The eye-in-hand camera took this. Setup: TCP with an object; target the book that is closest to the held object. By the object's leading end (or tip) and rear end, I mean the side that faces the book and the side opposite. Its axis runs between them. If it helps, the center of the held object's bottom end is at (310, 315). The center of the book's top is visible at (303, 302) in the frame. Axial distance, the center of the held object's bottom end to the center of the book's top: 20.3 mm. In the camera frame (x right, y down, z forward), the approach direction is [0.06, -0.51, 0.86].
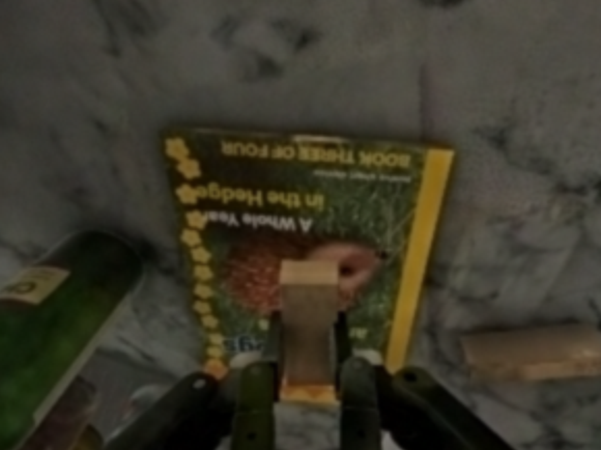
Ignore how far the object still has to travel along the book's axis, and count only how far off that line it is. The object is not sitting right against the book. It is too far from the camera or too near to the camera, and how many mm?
Too near to the camera, by 12 mm.

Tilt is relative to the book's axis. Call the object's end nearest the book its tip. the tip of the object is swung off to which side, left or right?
left

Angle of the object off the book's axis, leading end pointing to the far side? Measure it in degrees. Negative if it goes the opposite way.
-1

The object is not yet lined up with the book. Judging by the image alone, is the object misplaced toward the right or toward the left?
Toward the right

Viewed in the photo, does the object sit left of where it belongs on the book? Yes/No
No

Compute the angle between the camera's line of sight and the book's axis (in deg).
45 degrees

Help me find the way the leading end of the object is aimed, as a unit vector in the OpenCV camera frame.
[-0.04, -0.54, 0.84]

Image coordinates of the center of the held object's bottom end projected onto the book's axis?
(298, 330)

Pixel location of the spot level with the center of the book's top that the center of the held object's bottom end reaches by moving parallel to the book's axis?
(314, 288)
